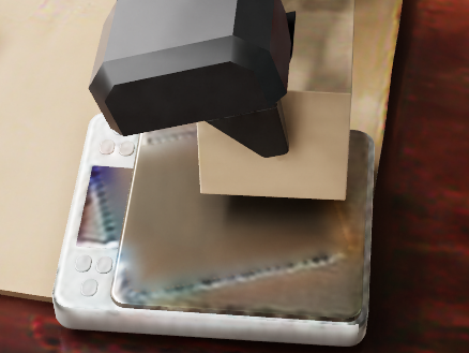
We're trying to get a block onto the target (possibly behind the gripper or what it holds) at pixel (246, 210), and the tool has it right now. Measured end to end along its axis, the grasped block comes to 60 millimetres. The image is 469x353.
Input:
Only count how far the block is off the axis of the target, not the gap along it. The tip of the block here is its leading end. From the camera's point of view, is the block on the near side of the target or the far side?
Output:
The far side.

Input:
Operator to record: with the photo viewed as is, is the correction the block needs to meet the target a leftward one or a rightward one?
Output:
Leftward

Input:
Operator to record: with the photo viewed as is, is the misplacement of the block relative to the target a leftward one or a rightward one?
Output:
Rightward

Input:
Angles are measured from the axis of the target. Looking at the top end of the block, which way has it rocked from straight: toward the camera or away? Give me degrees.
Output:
Away from the camera, 4°

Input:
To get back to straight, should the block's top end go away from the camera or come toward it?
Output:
Toward
